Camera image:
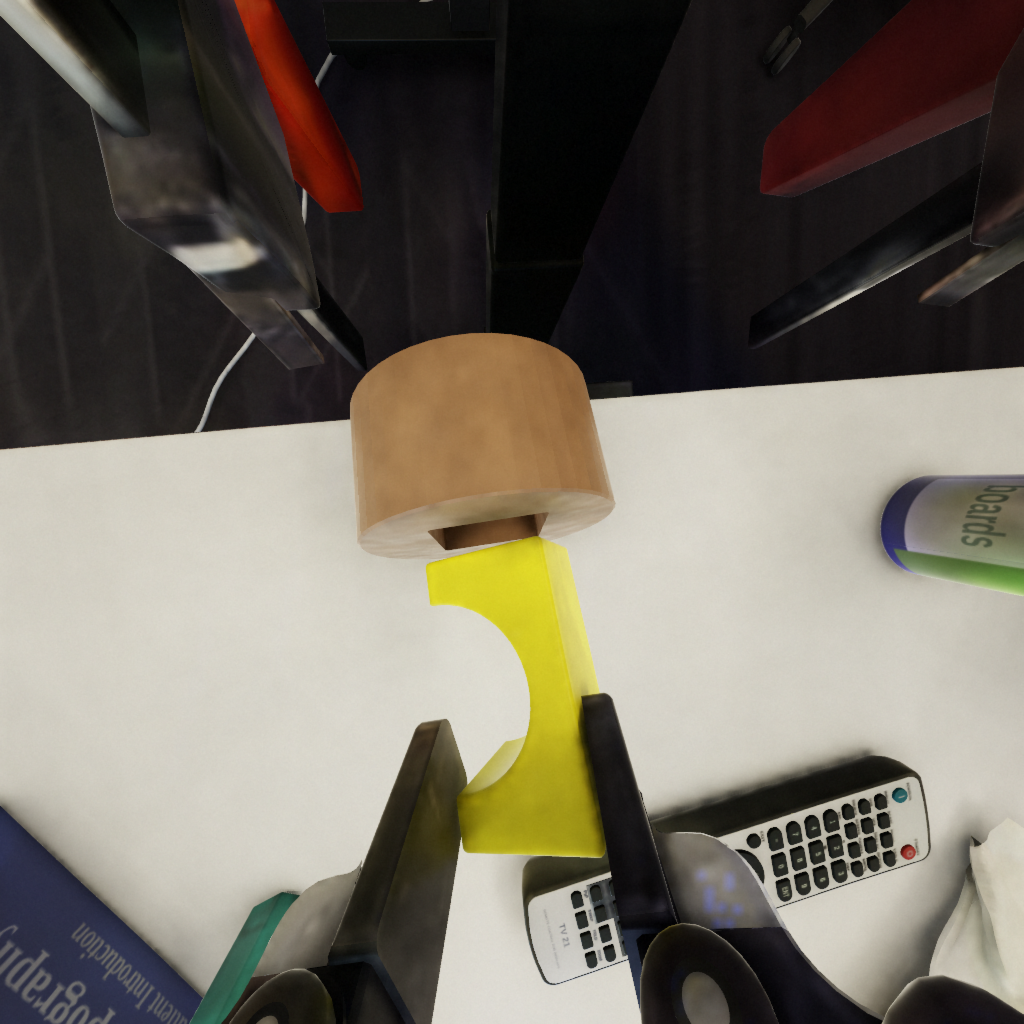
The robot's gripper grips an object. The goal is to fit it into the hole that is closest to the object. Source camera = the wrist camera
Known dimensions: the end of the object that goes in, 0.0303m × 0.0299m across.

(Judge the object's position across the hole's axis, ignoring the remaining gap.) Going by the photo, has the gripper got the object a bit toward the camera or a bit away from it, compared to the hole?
A bit toward the camera, 12.5 mm.

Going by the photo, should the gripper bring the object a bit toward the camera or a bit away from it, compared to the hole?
A bit away from the camera, 12.5 mm.

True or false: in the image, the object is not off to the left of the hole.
True
